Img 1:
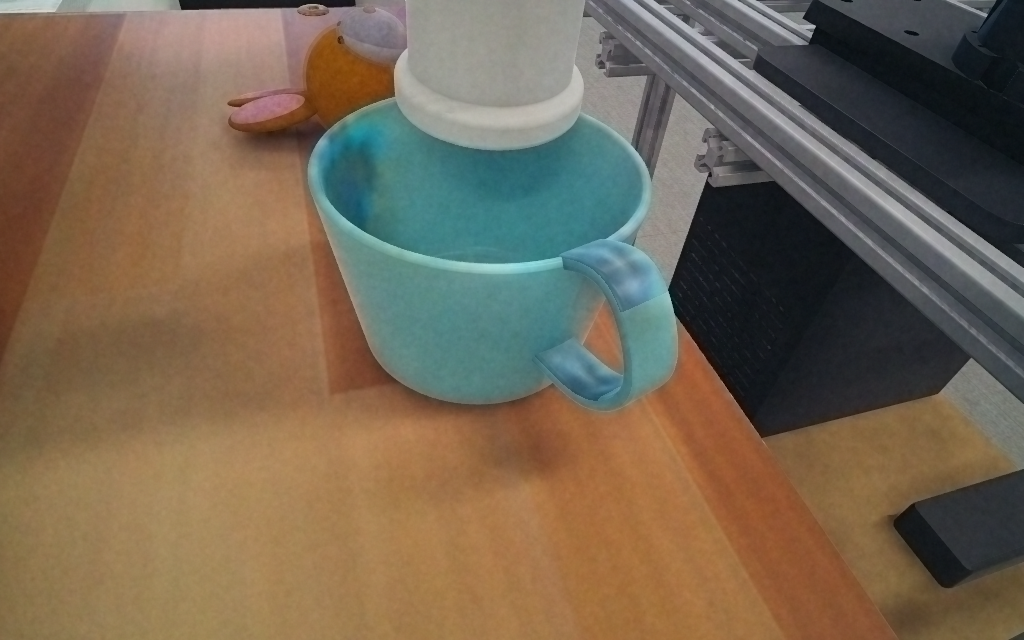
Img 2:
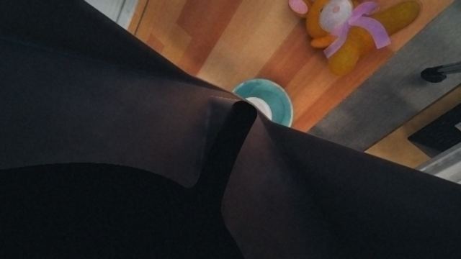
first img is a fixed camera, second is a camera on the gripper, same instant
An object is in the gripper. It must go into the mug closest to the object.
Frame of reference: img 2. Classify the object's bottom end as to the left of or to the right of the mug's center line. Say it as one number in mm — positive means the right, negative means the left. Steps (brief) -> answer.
Leading end at [252, 116], mug at [255, 114]
Gap along the axis ≈ 10.9 mm
Pushed straight in, it lands at [255, 114]
Its miss has a component of 0.1 px to the right
Scale that way ≈ 1.17 px/mm
Offset = 0.1 / 1.17 = 0.1 mm
=> 0.1
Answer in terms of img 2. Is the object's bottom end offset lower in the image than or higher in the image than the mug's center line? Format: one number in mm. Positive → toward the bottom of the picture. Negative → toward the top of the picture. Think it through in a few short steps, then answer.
Leading end at [252, 116], mug at [255, 114]
Gap along the axis ≈ 10.9 mm
Pushed straight in, it lands at [255, 114]
Its miss has a component of 0.3 px toward the bottom of the picture
Scale that way ≈ 1.17 px/mm
Offset = 0.3 / 1.17 = 0.3 mm
=> 0.3
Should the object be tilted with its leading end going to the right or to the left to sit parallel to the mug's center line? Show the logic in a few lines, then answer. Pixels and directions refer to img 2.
Leading end at [252, 116]
10 mm back along its center line: [248, 118]
If it were straight, that would be at [249, 117]
The difference has a component of 0.9 px to the left
At about 1.34 px/mm, that's 0.9 / 1.34 = 0.7 mm
Its tail end leans asin(0.7 / 10) = 4° that way, so its leading end points to the right
=> Left
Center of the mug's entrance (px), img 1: [483, 160]
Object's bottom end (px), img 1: [488, 100]
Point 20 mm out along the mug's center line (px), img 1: [490, 41]
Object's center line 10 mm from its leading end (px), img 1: [492, 37]
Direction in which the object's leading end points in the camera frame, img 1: [-0.09, 0.65, 0.75]
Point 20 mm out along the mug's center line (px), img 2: [249, 117]
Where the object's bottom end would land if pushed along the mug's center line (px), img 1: [485, 161]
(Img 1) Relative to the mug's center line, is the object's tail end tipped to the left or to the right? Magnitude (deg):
1° right
